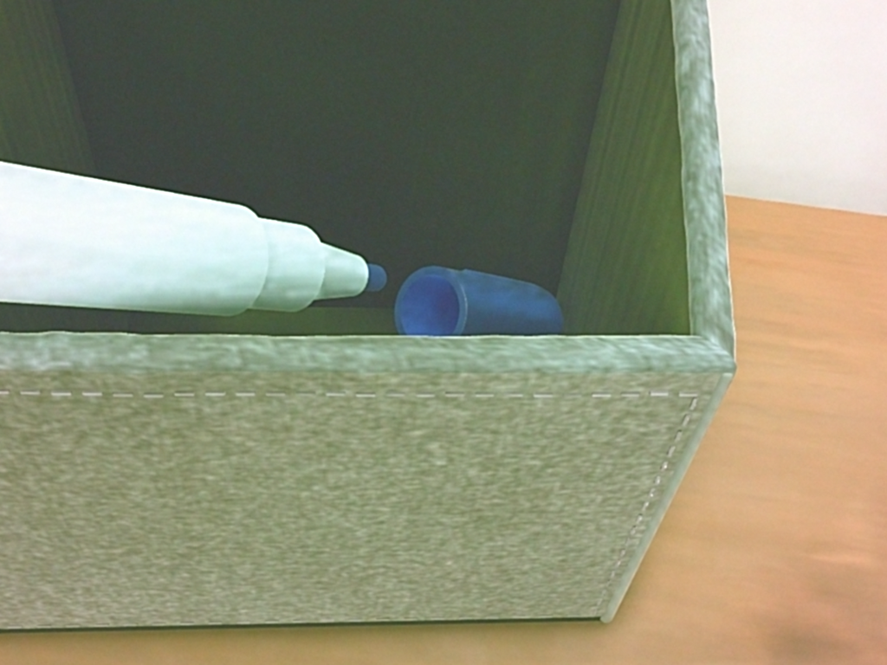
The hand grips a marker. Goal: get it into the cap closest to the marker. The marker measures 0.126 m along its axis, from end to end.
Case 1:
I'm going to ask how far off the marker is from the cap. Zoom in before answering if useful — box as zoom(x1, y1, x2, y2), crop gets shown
zoom(200, 80, 530, 410)
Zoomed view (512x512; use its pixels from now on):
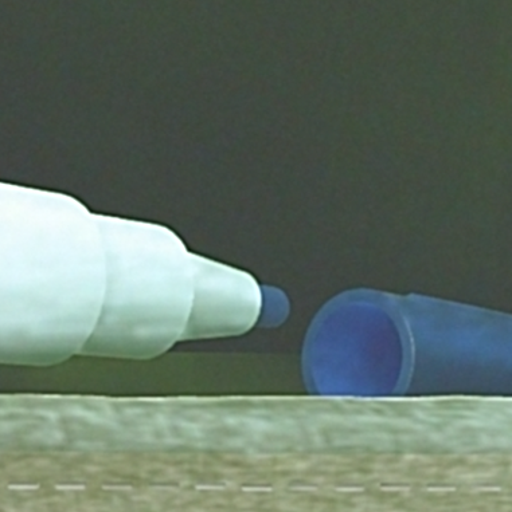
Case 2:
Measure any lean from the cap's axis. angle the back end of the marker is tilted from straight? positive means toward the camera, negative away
-2.8°
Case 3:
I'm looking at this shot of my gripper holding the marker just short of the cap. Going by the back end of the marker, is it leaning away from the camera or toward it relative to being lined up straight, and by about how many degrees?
Away from the camera, 2.8°
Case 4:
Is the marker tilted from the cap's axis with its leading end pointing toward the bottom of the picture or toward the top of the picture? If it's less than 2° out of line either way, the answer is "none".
none
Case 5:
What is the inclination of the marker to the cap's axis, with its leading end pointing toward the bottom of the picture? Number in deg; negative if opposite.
-1.0
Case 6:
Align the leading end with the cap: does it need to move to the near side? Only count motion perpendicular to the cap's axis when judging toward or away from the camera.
No
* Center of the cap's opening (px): [356, 357]
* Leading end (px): [278, 308]
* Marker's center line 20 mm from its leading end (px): [128, 289]
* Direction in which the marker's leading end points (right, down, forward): [0.61, 0.04, 0.79]
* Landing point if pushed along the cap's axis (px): [387, 325]
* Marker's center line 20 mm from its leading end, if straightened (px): [136, 286]
